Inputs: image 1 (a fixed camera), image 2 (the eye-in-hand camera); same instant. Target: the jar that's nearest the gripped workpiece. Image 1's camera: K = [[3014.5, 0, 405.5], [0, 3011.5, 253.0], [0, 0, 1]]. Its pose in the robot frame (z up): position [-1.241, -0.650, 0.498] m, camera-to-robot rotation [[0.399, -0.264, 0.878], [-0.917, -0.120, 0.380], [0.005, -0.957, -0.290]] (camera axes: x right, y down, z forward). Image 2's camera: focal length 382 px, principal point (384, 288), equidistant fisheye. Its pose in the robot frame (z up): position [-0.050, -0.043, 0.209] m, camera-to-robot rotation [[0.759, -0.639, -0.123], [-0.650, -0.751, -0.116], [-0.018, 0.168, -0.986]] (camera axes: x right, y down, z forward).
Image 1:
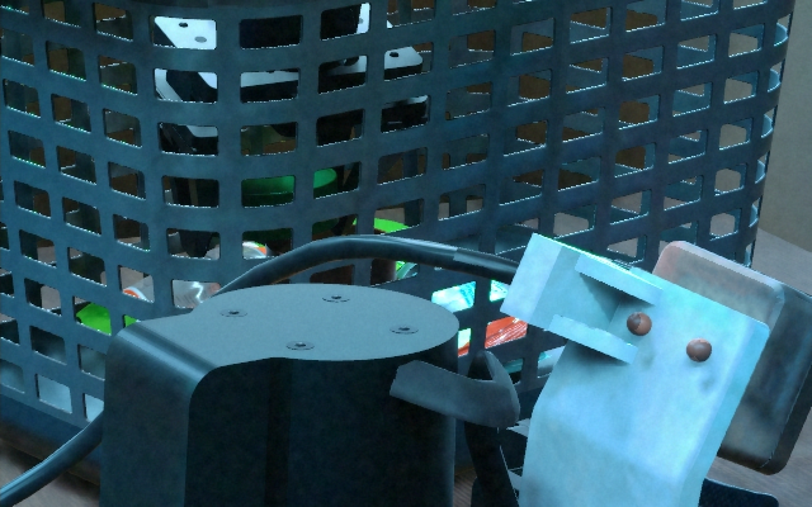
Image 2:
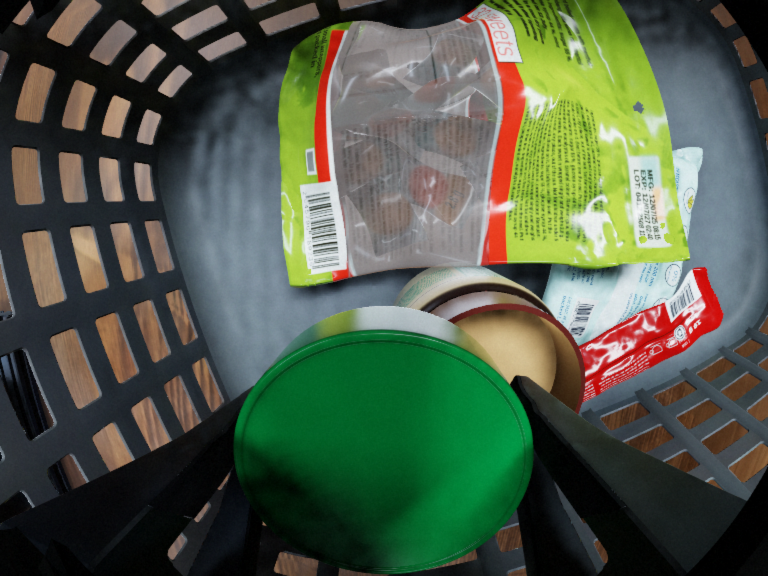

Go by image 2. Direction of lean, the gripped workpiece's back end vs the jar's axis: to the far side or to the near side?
Near side
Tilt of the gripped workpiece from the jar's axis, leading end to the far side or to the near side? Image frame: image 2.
Far side
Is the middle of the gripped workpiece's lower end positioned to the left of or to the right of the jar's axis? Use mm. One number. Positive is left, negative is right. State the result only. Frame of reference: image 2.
32
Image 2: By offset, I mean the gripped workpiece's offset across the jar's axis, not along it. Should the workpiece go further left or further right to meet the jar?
right
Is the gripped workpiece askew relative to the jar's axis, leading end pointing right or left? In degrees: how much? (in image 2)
0°
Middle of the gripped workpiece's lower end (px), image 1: (265, 221)
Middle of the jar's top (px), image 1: (330, 241)
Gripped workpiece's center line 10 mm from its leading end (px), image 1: (264, 199)
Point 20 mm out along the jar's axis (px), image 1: (330, 198)
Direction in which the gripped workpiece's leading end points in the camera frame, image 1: [0.02, 0.96, 0.27]
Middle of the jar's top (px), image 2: (496, 401)
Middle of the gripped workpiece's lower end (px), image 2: (384, 431)
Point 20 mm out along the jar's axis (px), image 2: (516, 435)
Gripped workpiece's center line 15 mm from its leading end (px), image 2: (382, 464)
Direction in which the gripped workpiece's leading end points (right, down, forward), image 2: [0.03, -0.14, 0.99]
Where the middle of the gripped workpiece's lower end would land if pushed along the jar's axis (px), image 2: (385, 407)
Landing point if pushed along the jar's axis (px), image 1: (265, 250)
